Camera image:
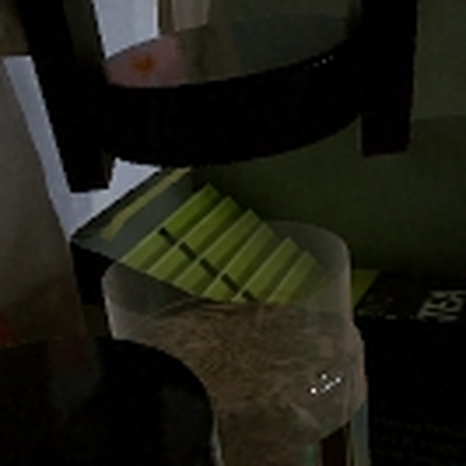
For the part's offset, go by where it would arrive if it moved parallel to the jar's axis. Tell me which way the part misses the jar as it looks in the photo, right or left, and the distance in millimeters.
Right, 3.8 millimeters
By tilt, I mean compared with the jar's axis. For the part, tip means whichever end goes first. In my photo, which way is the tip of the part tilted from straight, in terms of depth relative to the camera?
Away from the camera
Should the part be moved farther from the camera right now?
No
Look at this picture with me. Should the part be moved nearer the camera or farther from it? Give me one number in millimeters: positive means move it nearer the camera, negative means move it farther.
+22.1 mm
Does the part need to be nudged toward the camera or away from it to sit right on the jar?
Toward it
